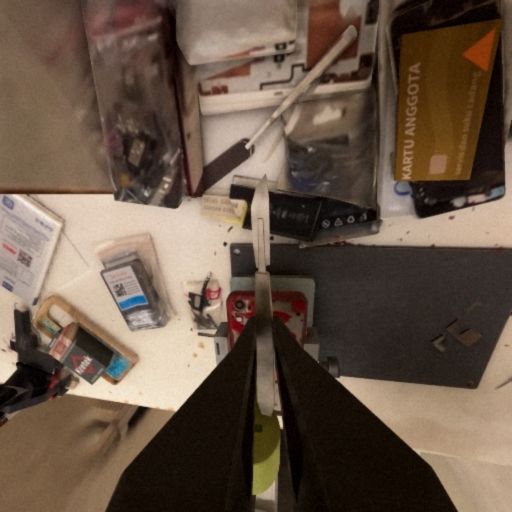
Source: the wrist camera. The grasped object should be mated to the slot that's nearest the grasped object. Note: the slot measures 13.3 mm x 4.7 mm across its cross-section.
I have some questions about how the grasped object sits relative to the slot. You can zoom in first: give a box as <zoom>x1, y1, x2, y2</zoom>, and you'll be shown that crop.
<zoom>220, 350, 320, 450</zoom>
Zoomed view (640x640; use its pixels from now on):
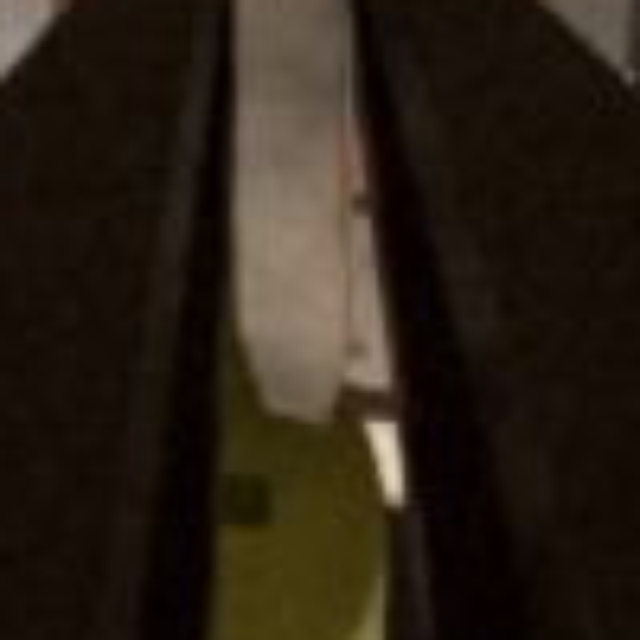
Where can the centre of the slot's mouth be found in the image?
(209, 497)
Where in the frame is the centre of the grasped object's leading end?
(299, 406)
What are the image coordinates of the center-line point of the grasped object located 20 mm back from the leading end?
(294, 260)
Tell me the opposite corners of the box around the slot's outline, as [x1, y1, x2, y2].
[143, 466, 274, 530]
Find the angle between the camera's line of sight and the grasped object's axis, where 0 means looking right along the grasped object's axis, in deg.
34
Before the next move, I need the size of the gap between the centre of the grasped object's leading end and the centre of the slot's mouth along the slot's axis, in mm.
8.0
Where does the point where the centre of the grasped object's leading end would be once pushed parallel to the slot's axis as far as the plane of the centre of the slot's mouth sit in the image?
(299, 459)
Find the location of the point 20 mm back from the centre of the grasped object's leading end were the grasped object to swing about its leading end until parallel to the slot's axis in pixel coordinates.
(298, 264)
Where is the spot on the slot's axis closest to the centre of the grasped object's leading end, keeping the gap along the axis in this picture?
(207, 443)
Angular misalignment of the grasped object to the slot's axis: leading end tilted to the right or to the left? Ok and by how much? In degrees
1 deg right
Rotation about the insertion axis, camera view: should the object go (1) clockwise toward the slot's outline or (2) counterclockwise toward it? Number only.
2
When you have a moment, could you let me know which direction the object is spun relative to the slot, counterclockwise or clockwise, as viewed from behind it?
Clockwise
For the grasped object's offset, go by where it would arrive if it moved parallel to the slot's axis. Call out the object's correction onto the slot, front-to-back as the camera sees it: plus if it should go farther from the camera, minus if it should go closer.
-3.2 mm
